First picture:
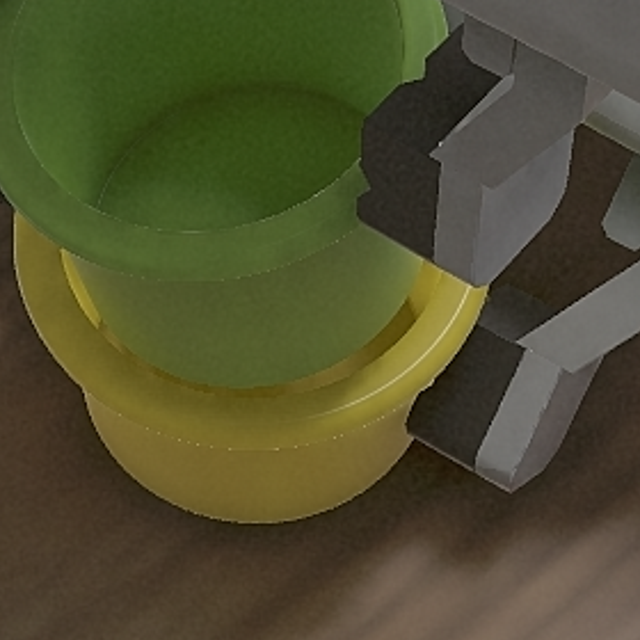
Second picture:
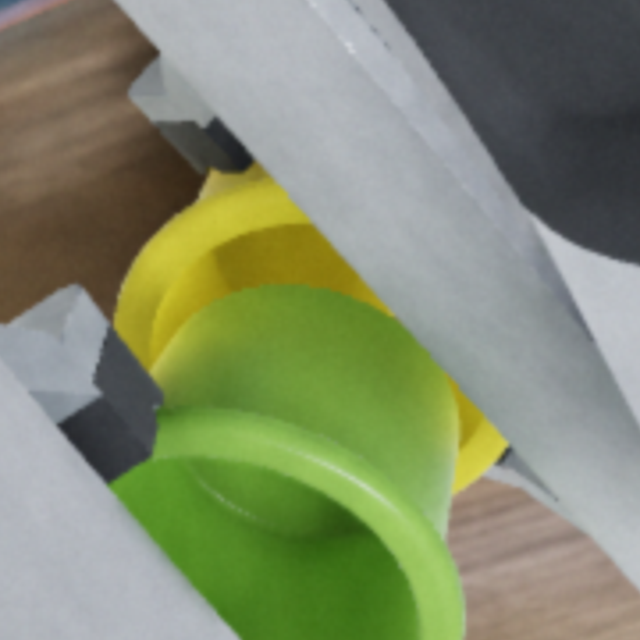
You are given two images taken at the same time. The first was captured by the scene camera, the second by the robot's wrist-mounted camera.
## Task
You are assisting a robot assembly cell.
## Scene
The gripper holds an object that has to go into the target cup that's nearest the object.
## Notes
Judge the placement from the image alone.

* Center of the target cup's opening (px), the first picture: (254, 222)
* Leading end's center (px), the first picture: (253, 234)
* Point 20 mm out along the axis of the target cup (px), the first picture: (251, 132)
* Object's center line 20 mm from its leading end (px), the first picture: (229, 142)
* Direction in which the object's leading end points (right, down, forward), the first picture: [0.10, 0.46, 0.88]
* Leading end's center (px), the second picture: (306, 415)
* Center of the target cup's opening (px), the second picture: (320, 371)
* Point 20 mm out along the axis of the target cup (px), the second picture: (301, 472)
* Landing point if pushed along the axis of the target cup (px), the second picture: (310, 394)
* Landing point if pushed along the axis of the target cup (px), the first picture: (254, 253)

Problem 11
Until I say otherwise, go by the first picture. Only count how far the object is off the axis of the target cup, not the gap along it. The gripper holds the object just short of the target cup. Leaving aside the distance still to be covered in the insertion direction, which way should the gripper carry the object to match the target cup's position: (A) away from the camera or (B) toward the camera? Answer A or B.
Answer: A

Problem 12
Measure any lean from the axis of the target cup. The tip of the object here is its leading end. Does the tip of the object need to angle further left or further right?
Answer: Further left

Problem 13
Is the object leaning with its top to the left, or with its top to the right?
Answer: Top to the left

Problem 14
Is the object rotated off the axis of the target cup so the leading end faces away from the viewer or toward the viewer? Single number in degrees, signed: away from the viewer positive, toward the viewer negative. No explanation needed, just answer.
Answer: -1

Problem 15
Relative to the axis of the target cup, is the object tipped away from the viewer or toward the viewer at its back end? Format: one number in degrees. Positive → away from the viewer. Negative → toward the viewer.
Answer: 1
